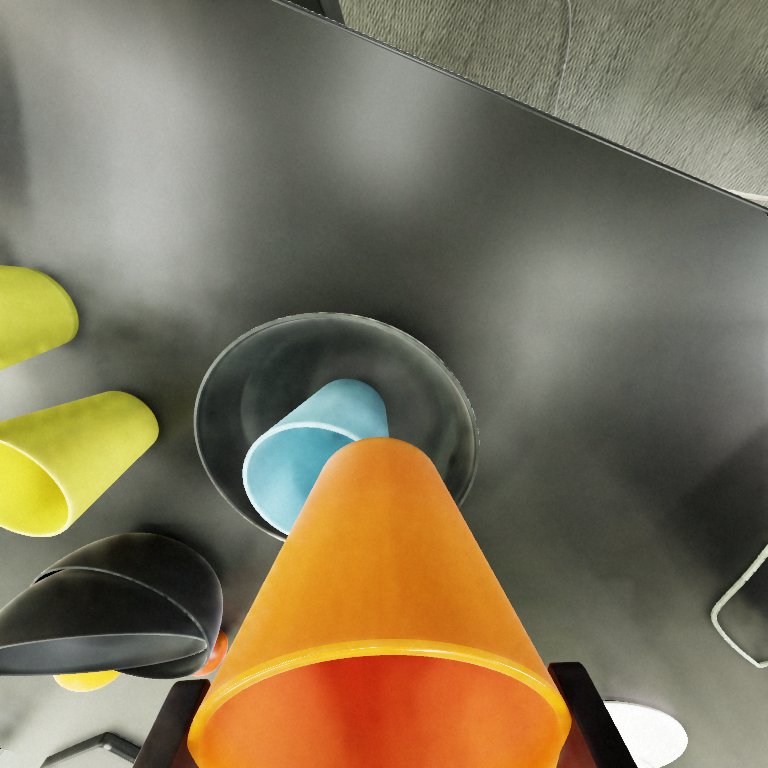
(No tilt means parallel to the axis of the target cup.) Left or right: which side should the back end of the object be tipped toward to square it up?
Left
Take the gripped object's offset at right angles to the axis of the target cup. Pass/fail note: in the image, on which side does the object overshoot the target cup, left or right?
Right
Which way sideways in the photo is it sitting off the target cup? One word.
right
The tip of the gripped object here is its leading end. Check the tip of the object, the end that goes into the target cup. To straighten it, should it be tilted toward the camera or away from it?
Toward the camera
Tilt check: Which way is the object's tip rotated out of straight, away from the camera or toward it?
The tip is rotated 3.2° away from the camera.
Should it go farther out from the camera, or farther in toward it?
Farther out from the camera, 18.6 mm.
